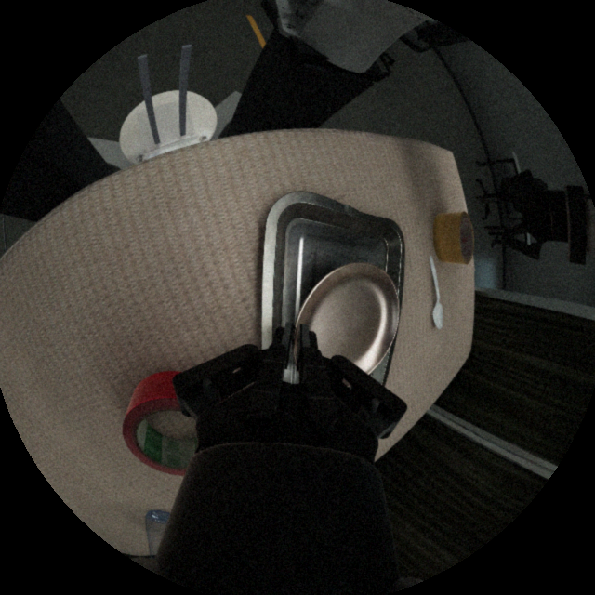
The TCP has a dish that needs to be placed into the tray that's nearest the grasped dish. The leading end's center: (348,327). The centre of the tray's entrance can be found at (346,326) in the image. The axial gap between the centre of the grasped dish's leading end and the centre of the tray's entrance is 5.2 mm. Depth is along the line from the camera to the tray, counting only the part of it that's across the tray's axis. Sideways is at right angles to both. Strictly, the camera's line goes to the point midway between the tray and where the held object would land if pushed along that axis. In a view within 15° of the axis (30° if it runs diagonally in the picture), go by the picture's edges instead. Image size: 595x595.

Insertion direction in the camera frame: [-0.44, -0.15, 0.88]
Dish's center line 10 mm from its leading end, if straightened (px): (354,330)
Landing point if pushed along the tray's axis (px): (345,326)

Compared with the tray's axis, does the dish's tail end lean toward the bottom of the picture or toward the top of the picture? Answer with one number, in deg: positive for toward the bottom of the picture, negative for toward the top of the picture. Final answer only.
4

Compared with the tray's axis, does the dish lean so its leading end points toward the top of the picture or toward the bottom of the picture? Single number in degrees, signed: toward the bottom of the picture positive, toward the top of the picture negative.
-4
